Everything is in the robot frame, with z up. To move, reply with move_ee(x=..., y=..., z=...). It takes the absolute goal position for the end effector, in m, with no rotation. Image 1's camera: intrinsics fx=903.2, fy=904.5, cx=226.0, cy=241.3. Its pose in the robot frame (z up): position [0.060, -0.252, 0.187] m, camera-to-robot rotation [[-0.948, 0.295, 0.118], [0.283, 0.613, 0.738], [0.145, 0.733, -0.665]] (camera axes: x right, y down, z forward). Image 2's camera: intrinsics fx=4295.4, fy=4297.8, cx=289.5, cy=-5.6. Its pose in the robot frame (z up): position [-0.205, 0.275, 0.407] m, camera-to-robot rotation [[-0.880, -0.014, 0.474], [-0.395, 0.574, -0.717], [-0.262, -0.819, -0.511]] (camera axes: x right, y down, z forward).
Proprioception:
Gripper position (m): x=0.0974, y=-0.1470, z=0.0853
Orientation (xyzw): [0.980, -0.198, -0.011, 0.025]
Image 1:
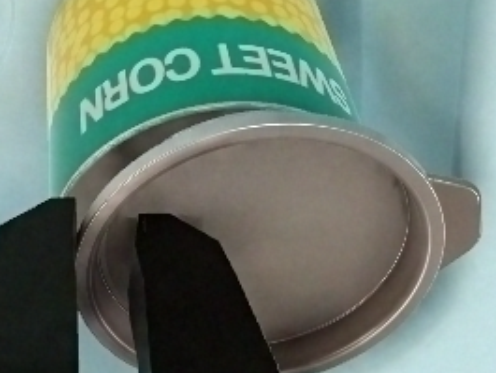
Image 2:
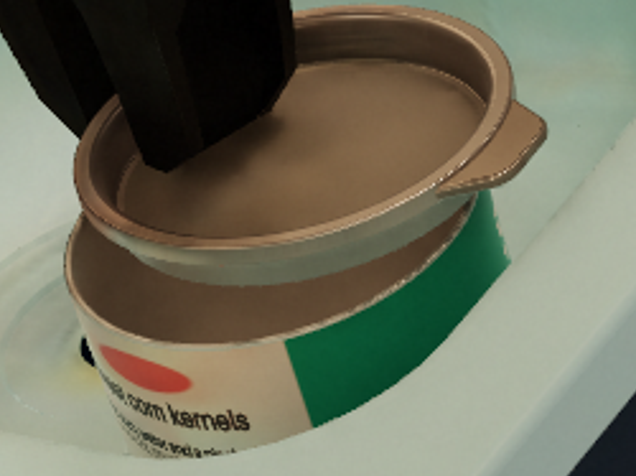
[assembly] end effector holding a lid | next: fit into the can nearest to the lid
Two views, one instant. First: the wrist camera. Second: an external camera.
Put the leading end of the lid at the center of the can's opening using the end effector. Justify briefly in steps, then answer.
Now at x=0.0974, y=-0.1470, z=0.0853
Move by x=0.0059, y=0.0023, z=-0.0050
x: 0.0974 + 0.0059 = 0.1033
y: -0.1470 + 0.0023 = -0.1447
z: 0.0853 - 0.0050 = 0.0803
So: move_ee(x=0.1033, y=-0.1447, z=0.0803)
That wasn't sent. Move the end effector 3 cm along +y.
move_ee(x=0.0974, y=-0.1170, z=0.0853)
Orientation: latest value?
[0.980, -0.198, -0.011, 0.025]
